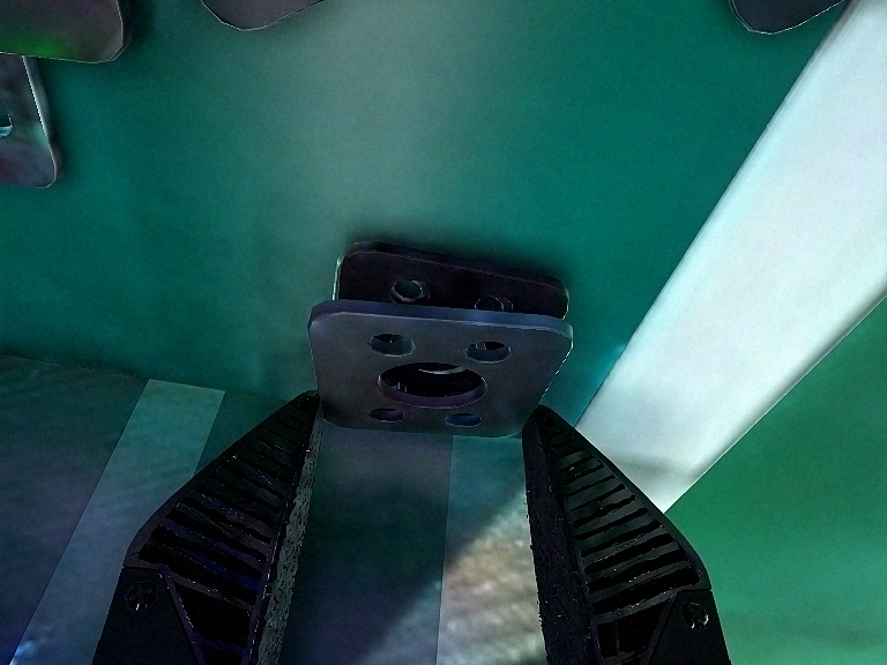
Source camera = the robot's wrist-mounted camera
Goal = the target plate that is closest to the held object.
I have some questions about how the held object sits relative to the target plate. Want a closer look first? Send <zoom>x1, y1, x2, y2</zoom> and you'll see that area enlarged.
<zoom>230, 130, 700, 600</zoom>
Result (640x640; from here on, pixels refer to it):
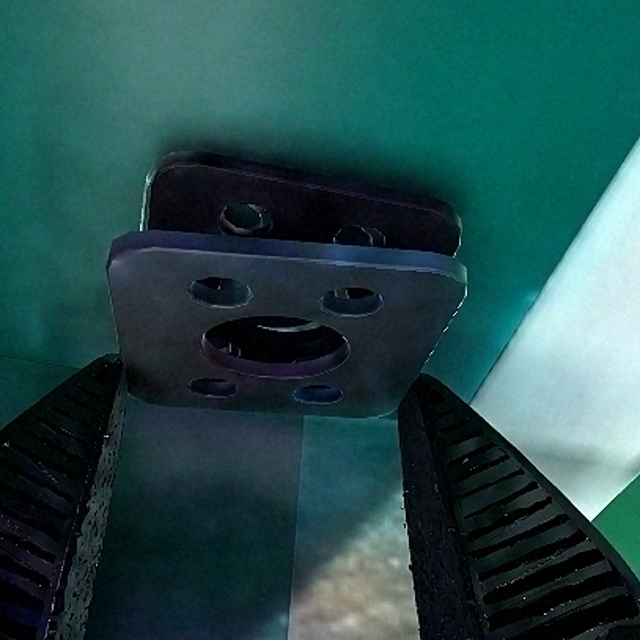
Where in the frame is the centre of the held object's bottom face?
(275, 333)
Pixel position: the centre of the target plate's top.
(282, 303)
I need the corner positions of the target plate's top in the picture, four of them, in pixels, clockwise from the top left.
(151, 152), (477, 216), (378, 414), (131, 371)
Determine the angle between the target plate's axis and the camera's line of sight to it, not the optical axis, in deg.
50°
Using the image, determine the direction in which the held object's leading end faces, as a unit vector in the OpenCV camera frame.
[0.03, -0.87, 0.50]
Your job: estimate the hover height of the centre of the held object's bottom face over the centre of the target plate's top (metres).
0.0126 m
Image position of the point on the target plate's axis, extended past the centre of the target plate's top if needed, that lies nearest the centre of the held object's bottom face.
(276, 359)
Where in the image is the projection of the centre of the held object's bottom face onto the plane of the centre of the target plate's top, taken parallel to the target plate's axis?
(281, 277)
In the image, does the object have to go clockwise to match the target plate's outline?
Yes.
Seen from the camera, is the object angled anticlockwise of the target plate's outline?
Yes
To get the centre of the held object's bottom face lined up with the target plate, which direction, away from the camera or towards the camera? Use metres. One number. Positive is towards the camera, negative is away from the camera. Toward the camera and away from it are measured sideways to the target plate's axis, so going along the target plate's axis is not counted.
-0.0071
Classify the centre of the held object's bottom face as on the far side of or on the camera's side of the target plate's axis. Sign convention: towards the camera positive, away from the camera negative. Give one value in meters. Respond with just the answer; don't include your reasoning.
0.0071
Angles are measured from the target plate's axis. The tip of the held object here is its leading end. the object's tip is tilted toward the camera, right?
yes
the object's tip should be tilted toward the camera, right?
no
